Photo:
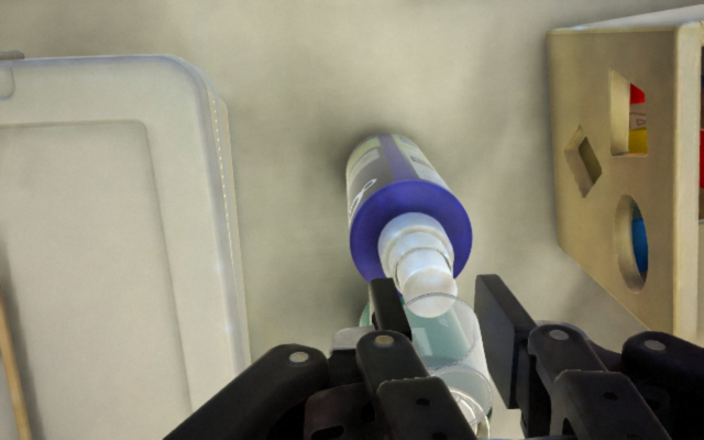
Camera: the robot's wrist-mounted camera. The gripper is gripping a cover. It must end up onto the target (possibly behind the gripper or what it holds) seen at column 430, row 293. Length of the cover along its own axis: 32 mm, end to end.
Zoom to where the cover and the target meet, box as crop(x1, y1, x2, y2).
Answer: crop(320, 240, 520, 440)
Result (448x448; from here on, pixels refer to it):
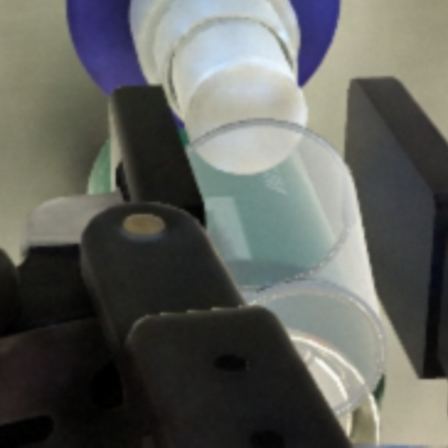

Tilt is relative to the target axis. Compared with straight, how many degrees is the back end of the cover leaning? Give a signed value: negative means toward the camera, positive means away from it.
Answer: +2.9°

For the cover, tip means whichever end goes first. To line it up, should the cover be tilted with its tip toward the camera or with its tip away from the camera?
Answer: Tilt it 2.9° with its tip away from the camera.
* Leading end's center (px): (255, 206)

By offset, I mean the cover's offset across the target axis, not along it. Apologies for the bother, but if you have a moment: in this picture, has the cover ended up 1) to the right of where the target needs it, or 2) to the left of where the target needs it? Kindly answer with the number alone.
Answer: 2

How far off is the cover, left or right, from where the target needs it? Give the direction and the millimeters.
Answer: 2.7 mm left
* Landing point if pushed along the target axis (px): (233, 140)
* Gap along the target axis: 20.1 mm
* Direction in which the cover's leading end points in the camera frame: [-0.02, -0.34, 0.94]

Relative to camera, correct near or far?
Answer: Near
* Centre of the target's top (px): (247, 121)
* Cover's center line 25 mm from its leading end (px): (290, 322)
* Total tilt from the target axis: 3.1°
